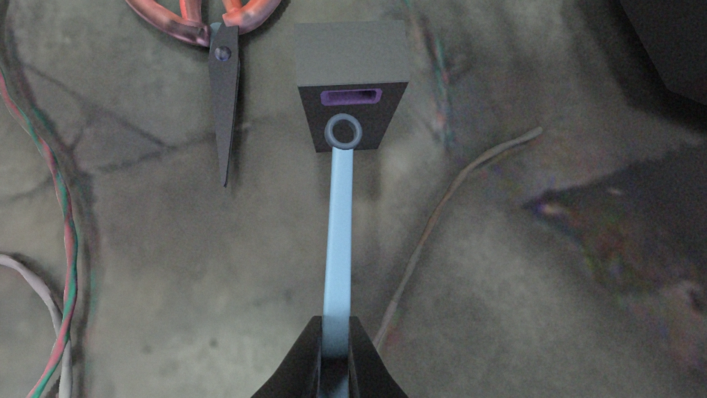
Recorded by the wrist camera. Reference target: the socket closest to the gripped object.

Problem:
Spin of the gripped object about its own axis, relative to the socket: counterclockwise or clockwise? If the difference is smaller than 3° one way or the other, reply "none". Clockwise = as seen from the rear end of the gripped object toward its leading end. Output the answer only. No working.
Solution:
clockwise
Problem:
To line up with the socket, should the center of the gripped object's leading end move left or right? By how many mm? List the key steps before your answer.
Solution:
Leading end at (344, 115), socket at (351, 97)
Gap along the axis ≈ 5.8 mm
Pushed straight in, it lands at (343, 100)
Its miss has a component of 8.2 px left
Scale that way ≈ 2.68 px/mm
Offset = 8.2 / 2.68 = 3.1 mm
Final answer: 3.1 mm right
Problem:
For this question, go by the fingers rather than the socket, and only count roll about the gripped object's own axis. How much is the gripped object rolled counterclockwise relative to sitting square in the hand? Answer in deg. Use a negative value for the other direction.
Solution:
-11
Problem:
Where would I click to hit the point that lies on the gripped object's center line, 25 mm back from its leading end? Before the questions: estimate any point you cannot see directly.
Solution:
(341, 181)
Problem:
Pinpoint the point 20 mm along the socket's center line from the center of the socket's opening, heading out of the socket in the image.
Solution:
(355, 150)
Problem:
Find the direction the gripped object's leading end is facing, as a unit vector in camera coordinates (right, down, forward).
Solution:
[0.03, -0.99, 0.10]
